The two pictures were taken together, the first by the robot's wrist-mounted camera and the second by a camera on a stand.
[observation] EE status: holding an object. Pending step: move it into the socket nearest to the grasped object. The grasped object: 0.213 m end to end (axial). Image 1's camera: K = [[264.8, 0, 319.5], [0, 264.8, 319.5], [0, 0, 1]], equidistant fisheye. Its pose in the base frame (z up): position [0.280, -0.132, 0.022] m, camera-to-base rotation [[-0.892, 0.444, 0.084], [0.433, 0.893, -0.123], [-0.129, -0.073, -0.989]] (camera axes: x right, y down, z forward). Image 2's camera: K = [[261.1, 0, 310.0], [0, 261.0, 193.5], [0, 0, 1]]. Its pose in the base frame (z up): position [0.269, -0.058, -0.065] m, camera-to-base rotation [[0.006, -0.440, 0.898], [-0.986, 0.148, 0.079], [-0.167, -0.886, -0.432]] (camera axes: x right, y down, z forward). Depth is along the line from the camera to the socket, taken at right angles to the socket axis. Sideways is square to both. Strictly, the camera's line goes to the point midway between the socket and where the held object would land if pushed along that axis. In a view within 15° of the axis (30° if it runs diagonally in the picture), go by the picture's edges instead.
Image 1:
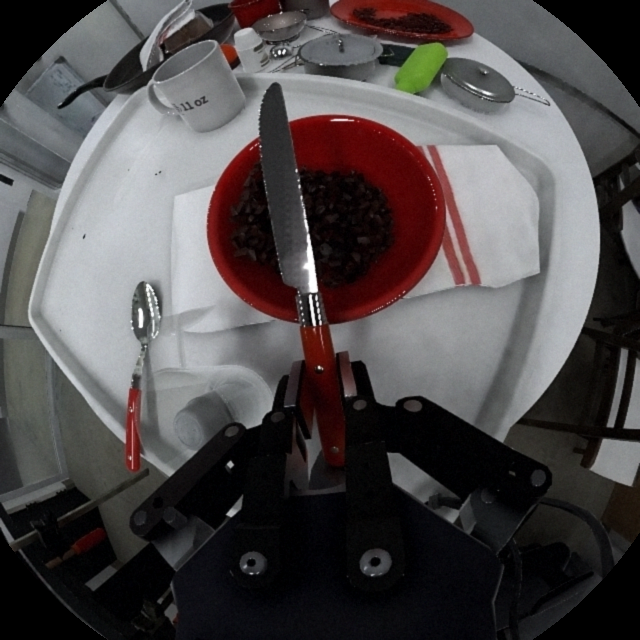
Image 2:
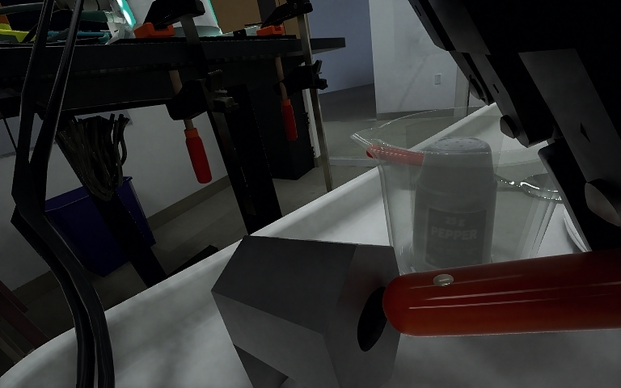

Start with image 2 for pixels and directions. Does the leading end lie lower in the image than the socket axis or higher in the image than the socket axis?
Higher

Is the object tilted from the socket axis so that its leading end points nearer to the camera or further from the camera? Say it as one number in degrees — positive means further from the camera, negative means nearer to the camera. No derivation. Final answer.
-6.4

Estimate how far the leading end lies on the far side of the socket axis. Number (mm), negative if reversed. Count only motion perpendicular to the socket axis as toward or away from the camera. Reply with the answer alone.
1.6

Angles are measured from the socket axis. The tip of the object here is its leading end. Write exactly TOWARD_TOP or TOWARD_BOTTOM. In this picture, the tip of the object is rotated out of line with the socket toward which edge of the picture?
TOWARD_BOTTOM

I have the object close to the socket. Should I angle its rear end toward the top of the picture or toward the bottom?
Bottom
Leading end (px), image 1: (340, 463)
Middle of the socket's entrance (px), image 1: (346, 465)
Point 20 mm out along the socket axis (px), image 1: (352, 439)
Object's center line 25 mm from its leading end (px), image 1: (334, 431)
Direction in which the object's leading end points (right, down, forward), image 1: [0.17, 0.96, 0.21]
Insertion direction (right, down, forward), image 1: [-0.14, 0.98, 0.16]
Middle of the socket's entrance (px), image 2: (375, 316)
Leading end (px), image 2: (383, 304)
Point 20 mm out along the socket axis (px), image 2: (459, 340)
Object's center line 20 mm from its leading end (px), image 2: (466, 298)
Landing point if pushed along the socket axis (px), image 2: (379, 303)
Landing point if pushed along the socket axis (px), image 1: (340, 465)

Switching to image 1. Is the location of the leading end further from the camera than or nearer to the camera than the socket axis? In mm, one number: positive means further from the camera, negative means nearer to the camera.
-1.1

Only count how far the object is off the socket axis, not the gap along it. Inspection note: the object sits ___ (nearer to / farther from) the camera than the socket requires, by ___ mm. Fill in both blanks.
Nearer to, 1.1 mm

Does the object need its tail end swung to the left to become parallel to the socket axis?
No
